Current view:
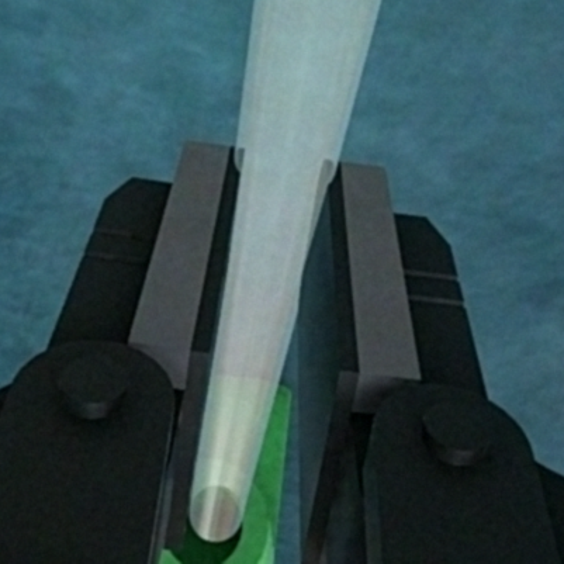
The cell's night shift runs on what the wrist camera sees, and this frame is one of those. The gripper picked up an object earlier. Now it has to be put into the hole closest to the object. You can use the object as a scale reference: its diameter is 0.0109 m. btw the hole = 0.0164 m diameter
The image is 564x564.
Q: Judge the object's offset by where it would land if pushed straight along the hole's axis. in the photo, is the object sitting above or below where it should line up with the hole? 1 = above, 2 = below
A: 1
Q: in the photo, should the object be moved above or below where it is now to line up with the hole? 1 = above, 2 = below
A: 2
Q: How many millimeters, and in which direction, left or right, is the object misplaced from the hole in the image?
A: 3.0 mm, right
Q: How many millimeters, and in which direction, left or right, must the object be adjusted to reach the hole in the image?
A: 3.0 mm, left
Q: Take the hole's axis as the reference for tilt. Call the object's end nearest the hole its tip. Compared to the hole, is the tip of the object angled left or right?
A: Left.
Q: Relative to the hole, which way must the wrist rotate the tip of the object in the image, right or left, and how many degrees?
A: Right, 7 degrees
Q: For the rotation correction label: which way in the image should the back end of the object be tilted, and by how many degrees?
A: Left, 7°
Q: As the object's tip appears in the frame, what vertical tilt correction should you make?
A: Tip tilted up
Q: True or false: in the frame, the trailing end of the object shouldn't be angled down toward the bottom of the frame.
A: False
